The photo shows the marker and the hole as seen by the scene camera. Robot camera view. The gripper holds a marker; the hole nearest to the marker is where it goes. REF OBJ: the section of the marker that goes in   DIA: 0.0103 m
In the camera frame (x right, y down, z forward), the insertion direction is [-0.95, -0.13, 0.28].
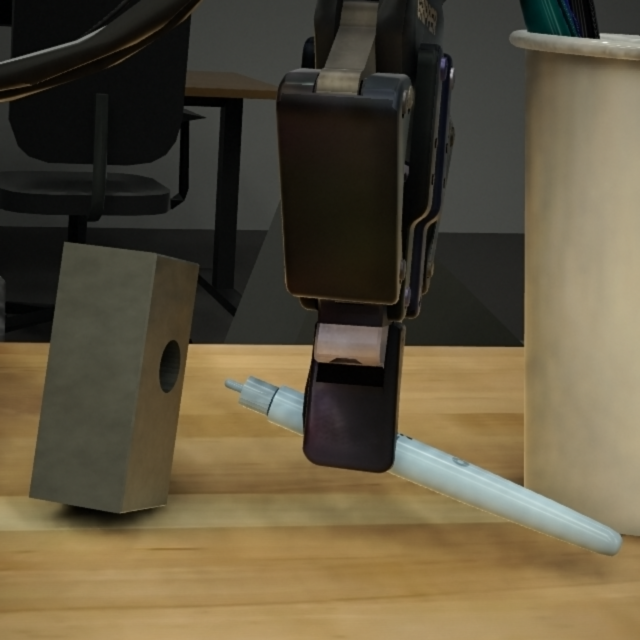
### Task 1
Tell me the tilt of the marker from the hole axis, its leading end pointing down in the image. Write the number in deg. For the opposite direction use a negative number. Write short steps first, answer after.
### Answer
Leading end at (224, 381)
50 mm back along its center line: (398, 454)
If it were straight, that would be at (407, 408)
The difference has a component of 47.4 px down in the image
At about 3.88 px/mm, that's 47.4 / 3.88 = 12.2 mm
Its tail end leans asin(12.2 / 50) = 14° that way, so its leading end points up in the image
Final answer: -14
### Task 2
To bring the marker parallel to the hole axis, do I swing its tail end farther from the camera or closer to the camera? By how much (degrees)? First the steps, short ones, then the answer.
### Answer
If it were straight, the marker would be seen about 70° from end-on
It's seen about 78° from end-on
Its tail end leans 78 - 70 = 8° farther from the camera, so its leading end points closer to the camera
Final answer: closer, 8°
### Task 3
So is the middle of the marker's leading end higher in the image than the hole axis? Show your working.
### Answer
Leading end at (224, 381), hole at (170, 366)
Gap along the axis ≈ 16.1 mm
Pushed straight in, it lands at (169, 373)
Its miss has a component of 7.4 px down in the image
Scale that way ≈ 3.73 px/mm
Offset = 7.4 / 3.73 = 2.0 mm
Final answer: no
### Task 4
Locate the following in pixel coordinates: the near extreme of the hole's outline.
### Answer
(159, 364)
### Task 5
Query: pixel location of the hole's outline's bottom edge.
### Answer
(166, 393)
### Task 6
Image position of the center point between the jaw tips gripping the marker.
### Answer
(350, 460)
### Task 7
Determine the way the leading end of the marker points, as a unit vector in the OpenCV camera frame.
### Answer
[-0.91, -0.37, 0.17]
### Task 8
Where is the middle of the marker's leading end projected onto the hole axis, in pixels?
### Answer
(225, 374)
